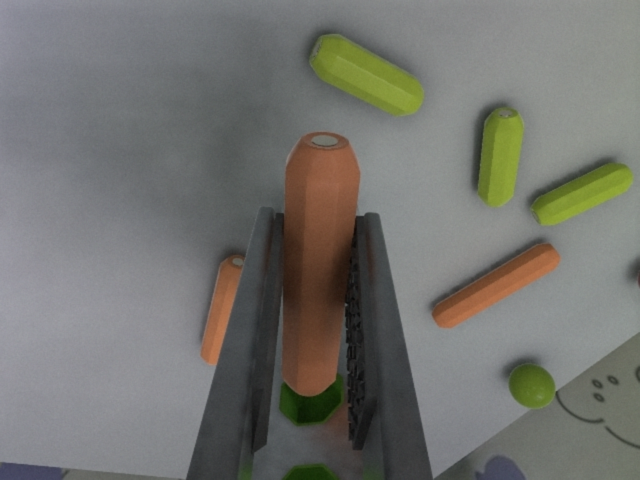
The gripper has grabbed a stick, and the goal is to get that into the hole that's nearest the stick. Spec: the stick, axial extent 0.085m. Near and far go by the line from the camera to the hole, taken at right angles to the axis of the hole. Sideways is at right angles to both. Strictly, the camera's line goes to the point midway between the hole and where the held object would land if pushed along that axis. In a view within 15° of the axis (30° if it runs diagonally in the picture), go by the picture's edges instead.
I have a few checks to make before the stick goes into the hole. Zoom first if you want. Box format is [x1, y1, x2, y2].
[170, 190, 460, 480]
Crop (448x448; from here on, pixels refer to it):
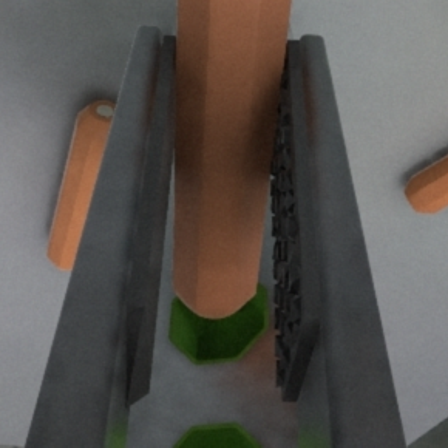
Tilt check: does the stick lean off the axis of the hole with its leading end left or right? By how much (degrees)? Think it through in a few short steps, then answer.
Leading end at (213, 297)
50 mm back along its center line: (226, 111)
If it were straight, that would be at (133, 142)
The difference has a component of 97.1 px right
At about 5.89 px/mm, that's 97.1 / 5.89 = 16.5 mm
Its tail end leans asin(16.5 / 50) = 19° that way, so its leading end points left
Answer: 19 degrees left
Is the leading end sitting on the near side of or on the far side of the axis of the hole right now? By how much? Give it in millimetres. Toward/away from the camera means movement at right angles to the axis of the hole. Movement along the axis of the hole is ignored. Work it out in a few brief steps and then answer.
Leading end at (213, 297), hole at (218, 313)
Gap along the axis ≈ 4.1 mm
Pushed straight in, it lands at (218, 307)
Its miss has a component of 5.7 px to the far side
Scale that way ≈ 4.02 px/mm
Offset = 5.7 / 4.02 = 1.4 mm
Answer: 1.4 mm to the far side
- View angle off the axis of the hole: 33 degrees
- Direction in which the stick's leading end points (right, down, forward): [-0.06, 0.82, 0.57]
